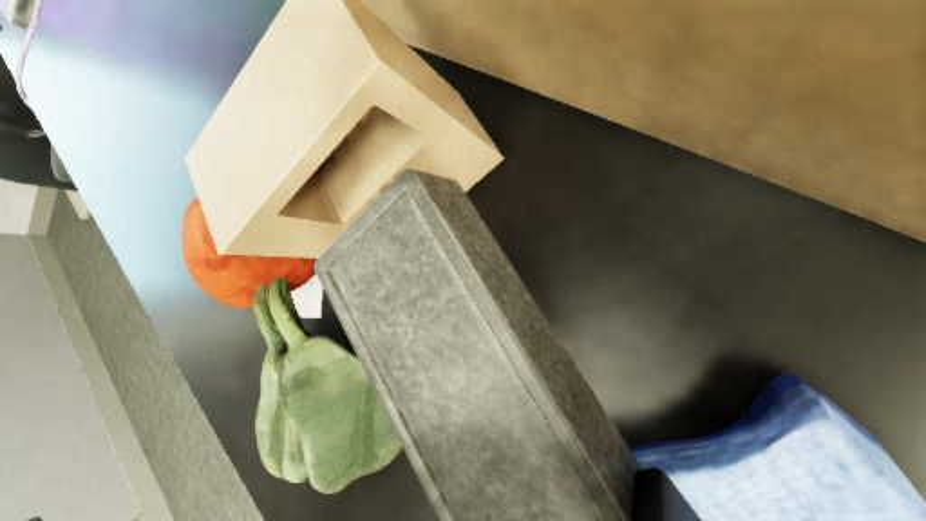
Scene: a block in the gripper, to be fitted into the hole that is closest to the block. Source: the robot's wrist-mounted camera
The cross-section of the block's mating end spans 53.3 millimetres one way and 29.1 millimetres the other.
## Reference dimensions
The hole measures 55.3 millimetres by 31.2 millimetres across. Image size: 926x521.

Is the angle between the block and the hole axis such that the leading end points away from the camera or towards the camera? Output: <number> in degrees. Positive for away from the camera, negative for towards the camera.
-4

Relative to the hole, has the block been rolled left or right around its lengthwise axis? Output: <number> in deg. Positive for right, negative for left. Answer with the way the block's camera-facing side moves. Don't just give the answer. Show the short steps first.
Across its leading end, its midline runs from (342, 260) to (434, 171)
Matched to the hole, that would run from (339, 260) to (437, 172)
So it's rolled about 3° left
Answer: -3

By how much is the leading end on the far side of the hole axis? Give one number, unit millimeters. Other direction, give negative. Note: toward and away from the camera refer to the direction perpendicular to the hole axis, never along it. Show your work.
Leading end at (384, 220), hole at (355, 175)
Gap along the axis ≈ 22.8 mm
Pushed straight in, it lands at (358, 171)
Its miss has a component of 2.8 px towards the camera
Scale that way ≈ 1.71 px/mm
Offset = 2.8 / 1.71 = 1.6 mm
Answer: -1.6

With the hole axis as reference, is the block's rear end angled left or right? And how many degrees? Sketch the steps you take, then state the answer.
Leading end at (384, 220)
50 mm back along its center line: (456, 346)
If it were straight, that would be at (452, 348)
The difference has a component of 4.5 px right
At about 3.21 px/mm, that's 4.5 / 3.21 = 1.4 mm
Its rear end leans asin(1.4 / 50) = 2° that way, so its leading end points left
Answer: 2° right

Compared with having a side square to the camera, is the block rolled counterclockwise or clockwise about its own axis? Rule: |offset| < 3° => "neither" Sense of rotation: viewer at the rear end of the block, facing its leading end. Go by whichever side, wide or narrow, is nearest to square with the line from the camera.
Counterclockwise

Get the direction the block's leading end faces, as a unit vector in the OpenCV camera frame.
[-0.51, -0.83, 0.21]

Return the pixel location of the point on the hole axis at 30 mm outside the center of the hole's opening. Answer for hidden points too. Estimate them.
(389, 240)

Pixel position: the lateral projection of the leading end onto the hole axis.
(381, 224)
